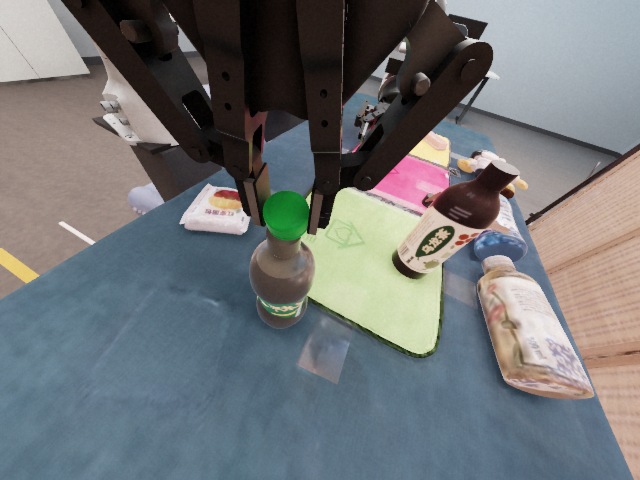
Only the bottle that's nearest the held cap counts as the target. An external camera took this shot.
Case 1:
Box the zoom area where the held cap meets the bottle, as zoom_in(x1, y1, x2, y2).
zoom_in(250, 180, 350, 280)
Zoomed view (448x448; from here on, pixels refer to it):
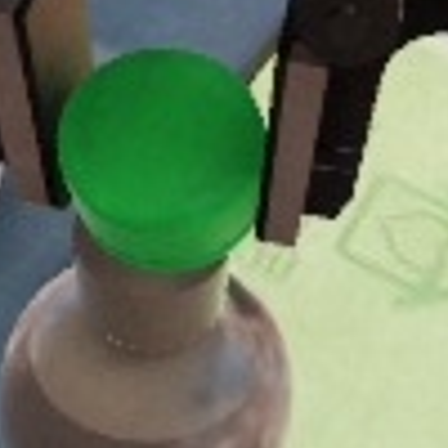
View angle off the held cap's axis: 25°
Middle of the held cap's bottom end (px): [171, 183]
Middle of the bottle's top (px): [153, 232]
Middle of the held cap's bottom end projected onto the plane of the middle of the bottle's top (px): [170, 211]
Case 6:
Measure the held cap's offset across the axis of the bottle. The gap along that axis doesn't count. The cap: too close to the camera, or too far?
Too far
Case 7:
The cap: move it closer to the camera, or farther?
Closer
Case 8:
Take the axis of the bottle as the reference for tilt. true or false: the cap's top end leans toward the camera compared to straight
true
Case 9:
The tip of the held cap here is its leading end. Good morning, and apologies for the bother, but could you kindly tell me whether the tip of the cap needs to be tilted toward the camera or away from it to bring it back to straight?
Toward
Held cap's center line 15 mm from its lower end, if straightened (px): [175, 112]
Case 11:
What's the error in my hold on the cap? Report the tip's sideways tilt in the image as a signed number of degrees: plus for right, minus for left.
6°
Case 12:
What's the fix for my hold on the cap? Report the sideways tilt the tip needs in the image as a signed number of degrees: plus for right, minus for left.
-6°
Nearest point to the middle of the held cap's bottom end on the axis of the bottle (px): [154, 204]
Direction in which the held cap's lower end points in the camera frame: [-0.08, 0.32, 0.95]
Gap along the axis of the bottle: 6.9 mm
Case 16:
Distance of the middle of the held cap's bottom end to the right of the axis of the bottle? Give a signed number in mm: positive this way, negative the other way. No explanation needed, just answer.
2.6
